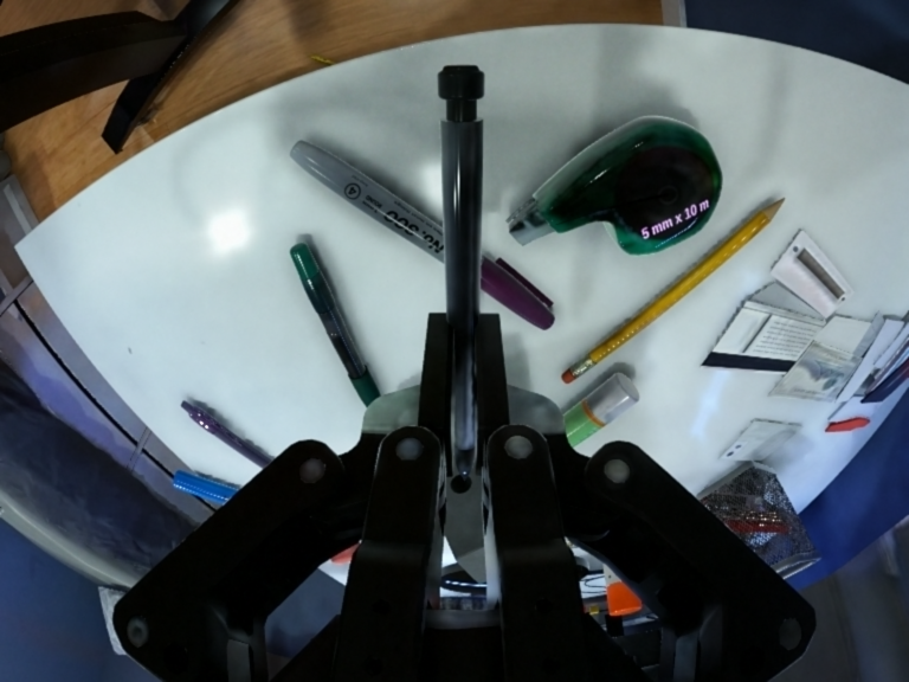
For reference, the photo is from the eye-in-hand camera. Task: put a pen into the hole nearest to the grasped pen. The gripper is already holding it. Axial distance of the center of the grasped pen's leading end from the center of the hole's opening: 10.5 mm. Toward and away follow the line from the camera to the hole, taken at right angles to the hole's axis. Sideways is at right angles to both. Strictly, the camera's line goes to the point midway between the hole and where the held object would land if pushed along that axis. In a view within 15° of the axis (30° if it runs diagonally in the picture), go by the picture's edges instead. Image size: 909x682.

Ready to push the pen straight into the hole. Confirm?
Not yet. Swing the pen's rear end 13° left and 6° farther from the camera, pivoting on its leading end. Shift the pen 0.25 cm left and 0.51 cm farther from the camera. Then guide it straight in.
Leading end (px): (464, 478)
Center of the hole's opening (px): (460, 483)
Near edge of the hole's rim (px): (465, 492)
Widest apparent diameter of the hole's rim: 22 px
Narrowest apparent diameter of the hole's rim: 19 px
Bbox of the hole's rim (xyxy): [450, 474, 471, 493]
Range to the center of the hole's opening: 18.0 cm
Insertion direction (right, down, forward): [0.27, 0.72, 0.64]
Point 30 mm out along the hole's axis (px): (440, 448)
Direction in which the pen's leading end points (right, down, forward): [0.02, 0.75, 0.67]
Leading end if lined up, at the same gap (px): (454, 472)
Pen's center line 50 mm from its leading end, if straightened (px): (425, 405)
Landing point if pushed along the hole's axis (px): (470, 489)
